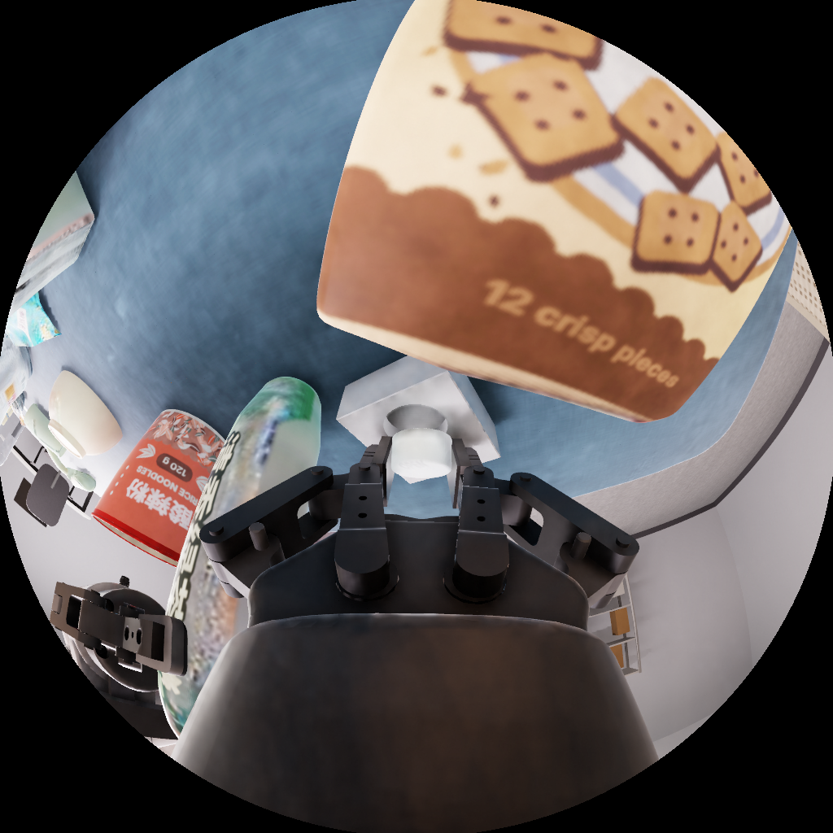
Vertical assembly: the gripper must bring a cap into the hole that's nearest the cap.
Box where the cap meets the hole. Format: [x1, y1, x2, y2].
[340, 340, 480, 480]
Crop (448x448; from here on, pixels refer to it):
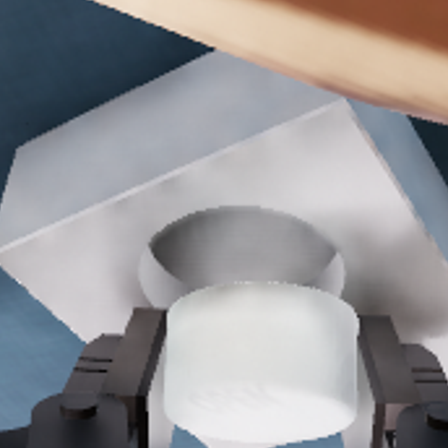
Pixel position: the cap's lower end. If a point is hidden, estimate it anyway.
[262, 321]
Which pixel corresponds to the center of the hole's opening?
[241, 279]
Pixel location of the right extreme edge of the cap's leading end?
[357, 323]
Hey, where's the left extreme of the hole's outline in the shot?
[139, 276]
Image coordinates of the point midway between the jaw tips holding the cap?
[260, 380]
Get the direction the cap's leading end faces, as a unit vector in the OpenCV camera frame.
[0.03, -0.89, 0.45]
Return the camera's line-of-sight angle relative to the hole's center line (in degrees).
49°
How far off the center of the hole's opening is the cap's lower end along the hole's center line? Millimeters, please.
6.3 mm
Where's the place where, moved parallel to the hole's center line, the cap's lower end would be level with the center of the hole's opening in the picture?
[263, 291]
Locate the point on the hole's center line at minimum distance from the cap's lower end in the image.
[240, 309]
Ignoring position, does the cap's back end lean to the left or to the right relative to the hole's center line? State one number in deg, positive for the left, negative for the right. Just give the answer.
1
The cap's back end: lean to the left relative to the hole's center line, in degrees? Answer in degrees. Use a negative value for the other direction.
1
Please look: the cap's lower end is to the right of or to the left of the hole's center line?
Right
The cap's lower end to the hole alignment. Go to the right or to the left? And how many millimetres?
Left, 3.5 mm
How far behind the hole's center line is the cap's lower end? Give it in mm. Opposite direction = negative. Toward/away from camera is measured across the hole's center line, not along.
2.9
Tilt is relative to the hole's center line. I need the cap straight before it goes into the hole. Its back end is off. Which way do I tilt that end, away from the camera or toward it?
Toward the camera.
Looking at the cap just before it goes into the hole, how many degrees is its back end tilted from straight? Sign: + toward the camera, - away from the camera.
-16°
